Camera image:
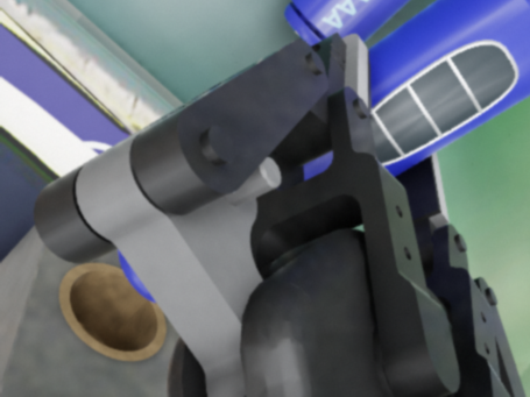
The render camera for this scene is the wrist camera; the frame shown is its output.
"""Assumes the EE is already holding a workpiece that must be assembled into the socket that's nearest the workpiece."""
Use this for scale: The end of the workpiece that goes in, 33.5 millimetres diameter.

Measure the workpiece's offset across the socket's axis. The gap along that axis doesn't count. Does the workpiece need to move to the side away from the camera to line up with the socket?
Yes
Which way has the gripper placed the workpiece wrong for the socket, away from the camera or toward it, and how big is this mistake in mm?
Toward the camera, 15.2 mm.
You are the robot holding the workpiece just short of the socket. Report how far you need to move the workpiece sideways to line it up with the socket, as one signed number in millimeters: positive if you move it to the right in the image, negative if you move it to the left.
+2.1 mm
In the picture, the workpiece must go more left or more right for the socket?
More right
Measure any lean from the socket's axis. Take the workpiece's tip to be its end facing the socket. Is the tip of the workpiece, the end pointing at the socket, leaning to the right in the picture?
No
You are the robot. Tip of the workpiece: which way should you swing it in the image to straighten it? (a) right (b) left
a
